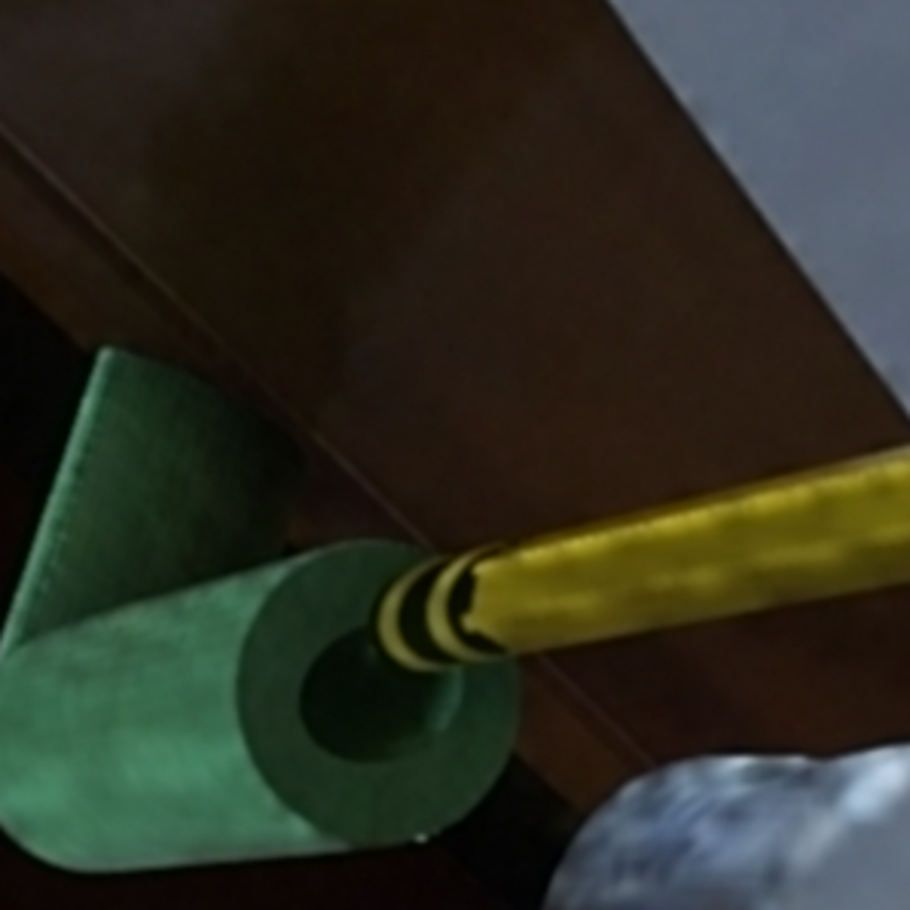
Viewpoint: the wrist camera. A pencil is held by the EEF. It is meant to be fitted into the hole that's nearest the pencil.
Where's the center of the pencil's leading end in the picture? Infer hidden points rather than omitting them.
[423, 622]
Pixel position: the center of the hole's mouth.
[381, 692]
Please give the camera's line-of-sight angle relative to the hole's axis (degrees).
23
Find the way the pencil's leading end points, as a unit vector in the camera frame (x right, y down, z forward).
[-0.59, 0.13, 0.79]
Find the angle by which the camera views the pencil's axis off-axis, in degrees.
25
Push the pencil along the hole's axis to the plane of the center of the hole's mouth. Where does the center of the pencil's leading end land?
[373, 633]
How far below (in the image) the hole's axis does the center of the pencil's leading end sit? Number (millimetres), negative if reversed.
-3.6
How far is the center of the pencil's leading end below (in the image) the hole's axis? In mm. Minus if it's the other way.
-3.6
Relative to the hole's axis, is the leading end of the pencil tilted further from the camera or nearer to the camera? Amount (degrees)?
1° nearer
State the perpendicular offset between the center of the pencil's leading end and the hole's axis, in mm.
3.7
